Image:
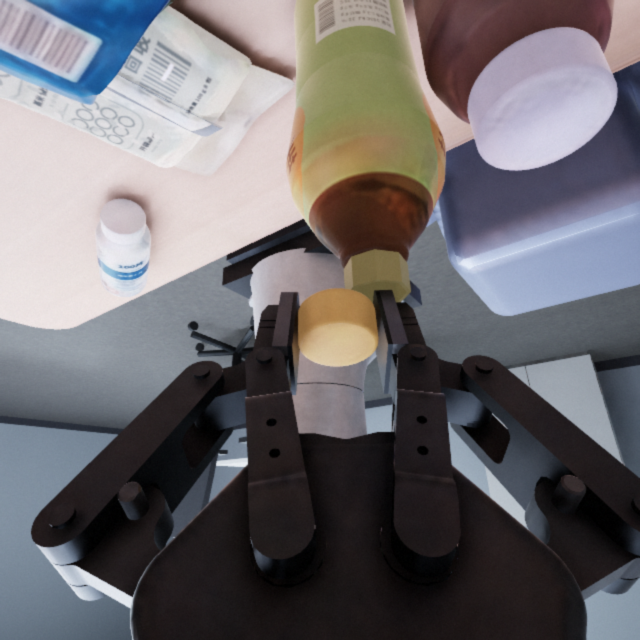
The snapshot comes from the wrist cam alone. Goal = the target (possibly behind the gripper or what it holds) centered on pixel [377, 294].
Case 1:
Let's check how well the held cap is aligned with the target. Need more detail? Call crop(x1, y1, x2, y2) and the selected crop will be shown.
crop(170, 200, 440, 470)
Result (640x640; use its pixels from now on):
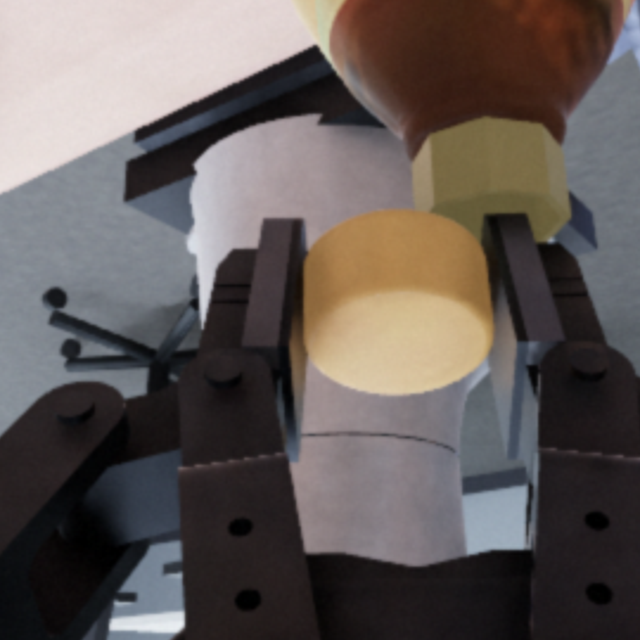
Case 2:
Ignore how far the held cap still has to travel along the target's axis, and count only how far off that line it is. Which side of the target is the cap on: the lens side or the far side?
the far side
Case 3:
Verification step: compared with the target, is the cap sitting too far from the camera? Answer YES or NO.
YES
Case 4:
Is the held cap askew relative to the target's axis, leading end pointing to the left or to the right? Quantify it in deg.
1 deg left
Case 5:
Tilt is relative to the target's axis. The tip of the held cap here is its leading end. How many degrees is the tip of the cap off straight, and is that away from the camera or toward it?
16°, away from the camera
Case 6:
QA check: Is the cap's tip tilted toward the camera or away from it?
The tip is tilted 16° away from the camera.
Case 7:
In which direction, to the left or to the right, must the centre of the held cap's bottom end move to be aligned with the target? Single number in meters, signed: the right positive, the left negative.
0.0169
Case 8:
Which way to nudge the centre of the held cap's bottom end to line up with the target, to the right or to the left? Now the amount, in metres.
0.0169 m right
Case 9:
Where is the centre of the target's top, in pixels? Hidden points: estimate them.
x=492, y=224
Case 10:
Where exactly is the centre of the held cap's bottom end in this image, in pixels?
x=394, y=268
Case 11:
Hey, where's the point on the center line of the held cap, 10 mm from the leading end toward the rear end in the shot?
x=396, y=315
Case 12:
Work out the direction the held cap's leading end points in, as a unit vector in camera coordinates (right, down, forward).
[-0.02, -0.78, 0.63]
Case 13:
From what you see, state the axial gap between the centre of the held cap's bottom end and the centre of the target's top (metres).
0.0051
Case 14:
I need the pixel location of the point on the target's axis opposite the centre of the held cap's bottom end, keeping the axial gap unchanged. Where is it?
x=495, y=252
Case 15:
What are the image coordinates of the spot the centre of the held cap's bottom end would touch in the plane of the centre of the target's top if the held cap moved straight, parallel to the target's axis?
x=392, y=240
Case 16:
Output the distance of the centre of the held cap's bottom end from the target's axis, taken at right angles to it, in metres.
0.0173
